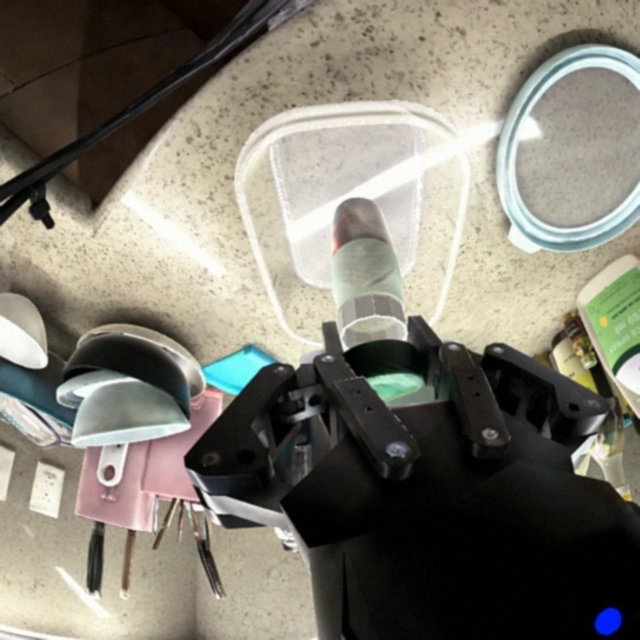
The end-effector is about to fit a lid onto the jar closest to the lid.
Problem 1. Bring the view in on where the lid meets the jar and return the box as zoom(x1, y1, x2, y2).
zoom(320, 280, 470, 430)
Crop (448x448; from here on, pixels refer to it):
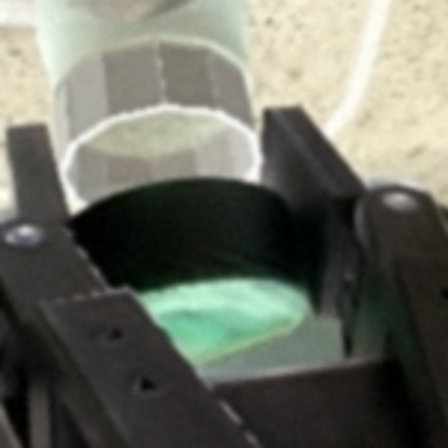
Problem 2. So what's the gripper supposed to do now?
Tilt the lid's rear end 2° left and 5° to the near side, pivoting on its leading end. Then slide it straight on.
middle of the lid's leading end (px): (170, 236)
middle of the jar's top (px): (161, 168)
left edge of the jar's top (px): (59, 182)
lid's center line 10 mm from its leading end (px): (180, 290)
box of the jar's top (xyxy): [60, 105, 261, 222]
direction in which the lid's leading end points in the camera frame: [-0.07, -0.84, 0.54]
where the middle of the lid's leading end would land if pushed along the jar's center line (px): (162, 169)
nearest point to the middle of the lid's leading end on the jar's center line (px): (169, 235)
